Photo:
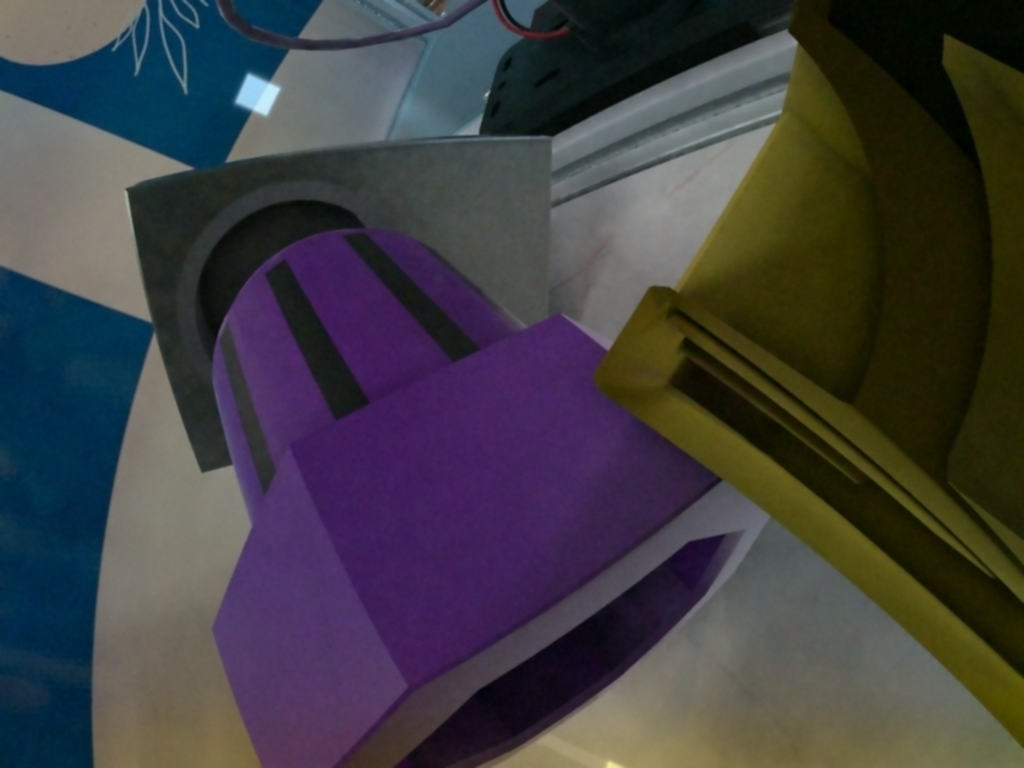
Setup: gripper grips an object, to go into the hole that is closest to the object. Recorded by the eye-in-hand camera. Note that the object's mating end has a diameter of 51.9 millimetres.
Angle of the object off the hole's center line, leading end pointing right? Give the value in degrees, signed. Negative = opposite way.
-3
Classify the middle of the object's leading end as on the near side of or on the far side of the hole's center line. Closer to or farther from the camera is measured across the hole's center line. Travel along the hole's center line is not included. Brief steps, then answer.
Leading end at (336, 339), hole at (300, 307)
Gap along the axis ≈ 30.4 mm
Pushed straight in, it lands at (314, 296)
Its miss has a component of 3.4 px to the near side
Scale that way ≈ 3.74 px/mm
Offset = 3.4 / 3.74 = 0.9 mm
Answer: near side
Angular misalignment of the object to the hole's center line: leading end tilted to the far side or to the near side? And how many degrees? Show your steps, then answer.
If it were straight, the object would be seen about 24° from end-on
It's seen about 36° from end-on
Its rear end leans 36 - 24 = 12° to the far side, so its leading end points to the near side
Answer: near side, 12°
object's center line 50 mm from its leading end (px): (460, 527)
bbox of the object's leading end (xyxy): [220, 226, 441, 432]
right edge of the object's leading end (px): (438, 288)
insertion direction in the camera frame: [-0.48, -0.43, 0.77]
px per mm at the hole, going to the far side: 3.7
